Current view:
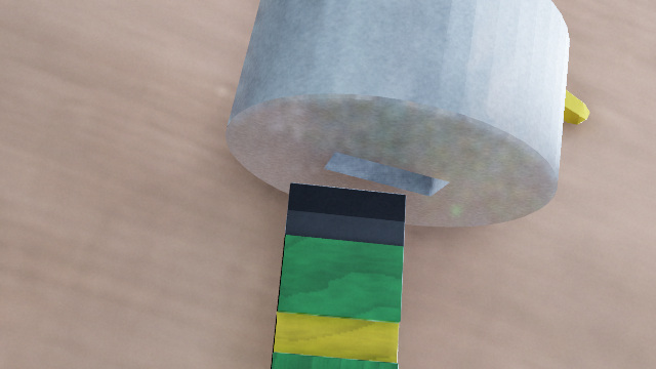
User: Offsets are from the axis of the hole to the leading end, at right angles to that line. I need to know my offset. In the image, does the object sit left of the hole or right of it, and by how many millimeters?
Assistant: Left of it, 8.7 mm
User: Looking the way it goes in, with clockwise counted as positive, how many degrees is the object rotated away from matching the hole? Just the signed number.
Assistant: -8
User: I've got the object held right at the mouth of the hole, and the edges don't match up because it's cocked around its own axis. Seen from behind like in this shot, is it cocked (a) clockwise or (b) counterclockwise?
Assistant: b
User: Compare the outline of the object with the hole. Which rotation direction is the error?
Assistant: Counterclockwise
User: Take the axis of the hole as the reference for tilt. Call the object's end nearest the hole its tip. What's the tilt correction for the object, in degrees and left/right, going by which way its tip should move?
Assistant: 6° right
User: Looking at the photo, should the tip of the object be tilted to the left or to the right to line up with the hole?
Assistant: To the right.
